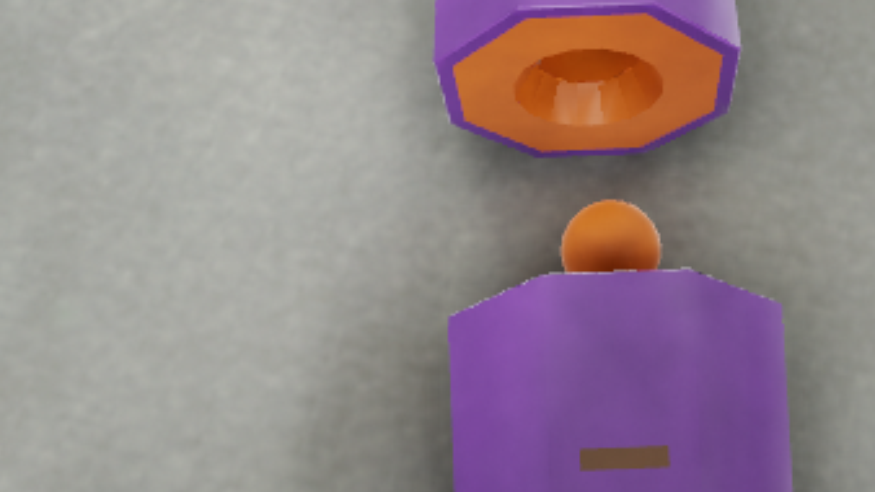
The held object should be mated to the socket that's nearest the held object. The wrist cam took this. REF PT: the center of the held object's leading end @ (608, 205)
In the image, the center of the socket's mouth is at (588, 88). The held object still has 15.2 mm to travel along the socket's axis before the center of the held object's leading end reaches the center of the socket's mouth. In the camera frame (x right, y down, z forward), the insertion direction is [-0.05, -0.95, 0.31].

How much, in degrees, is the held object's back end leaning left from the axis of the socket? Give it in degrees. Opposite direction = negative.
0
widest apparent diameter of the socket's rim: 143 px
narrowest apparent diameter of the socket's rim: 71 px
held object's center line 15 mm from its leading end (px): (614, 332)
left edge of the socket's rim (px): (516, 91)
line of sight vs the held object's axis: 64°
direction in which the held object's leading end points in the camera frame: [-0.04, -0.94, 0.34]
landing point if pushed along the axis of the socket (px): (602, 84)
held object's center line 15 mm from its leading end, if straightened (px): (615, 333)
